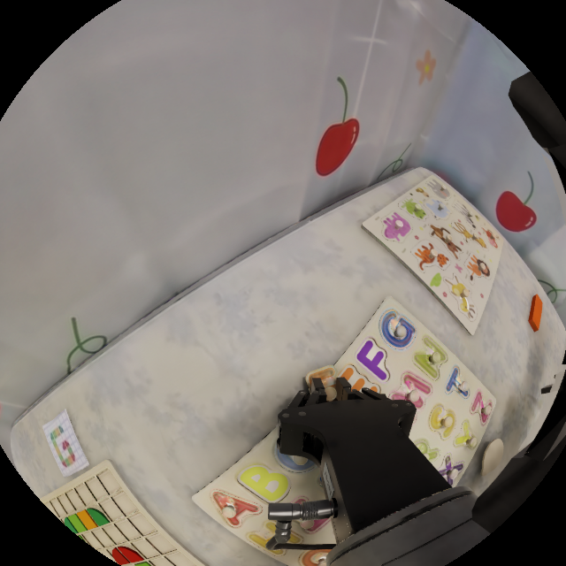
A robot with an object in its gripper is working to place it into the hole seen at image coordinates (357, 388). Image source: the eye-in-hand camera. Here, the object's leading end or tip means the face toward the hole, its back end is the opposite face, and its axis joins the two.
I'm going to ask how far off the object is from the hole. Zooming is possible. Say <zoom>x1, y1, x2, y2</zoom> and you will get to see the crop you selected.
<zoom>250, 300, 440, 490</zoom>
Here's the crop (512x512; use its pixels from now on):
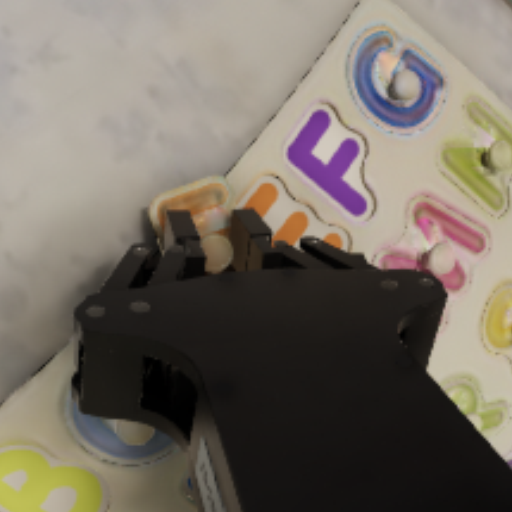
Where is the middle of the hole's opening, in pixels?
x=289, y=237
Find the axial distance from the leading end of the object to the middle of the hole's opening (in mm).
6.2 mm
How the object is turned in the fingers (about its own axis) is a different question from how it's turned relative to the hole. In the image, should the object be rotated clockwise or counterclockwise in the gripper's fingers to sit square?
clockwise
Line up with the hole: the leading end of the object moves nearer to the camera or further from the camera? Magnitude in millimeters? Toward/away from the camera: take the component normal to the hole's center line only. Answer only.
further, 31.1 mm
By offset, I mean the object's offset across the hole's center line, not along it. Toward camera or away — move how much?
31.1 mm away from the camera.
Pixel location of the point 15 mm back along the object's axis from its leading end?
x=219, y=242
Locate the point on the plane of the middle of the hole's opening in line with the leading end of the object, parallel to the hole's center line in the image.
x=204, y=247
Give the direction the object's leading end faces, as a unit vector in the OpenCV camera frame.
[-0.04, 0.54, 0.84]
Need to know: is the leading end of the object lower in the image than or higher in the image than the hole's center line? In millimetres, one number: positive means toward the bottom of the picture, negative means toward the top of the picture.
0.5
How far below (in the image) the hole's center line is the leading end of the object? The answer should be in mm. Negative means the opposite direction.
0.5
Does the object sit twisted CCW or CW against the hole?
It sits twisted 30° CW.
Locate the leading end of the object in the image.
x=208, y=247
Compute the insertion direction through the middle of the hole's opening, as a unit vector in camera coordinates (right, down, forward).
[-0.05, 0.47, 0.88]
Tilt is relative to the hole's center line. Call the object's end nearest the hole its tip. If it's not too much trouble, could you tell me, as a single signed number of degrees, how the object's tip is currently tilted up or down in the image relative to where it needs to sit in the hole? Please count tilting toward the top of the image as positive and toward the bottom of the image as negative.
-4°
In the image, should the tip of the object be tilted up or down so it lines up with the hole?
up
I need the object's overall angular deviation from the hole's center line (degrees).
4 deg
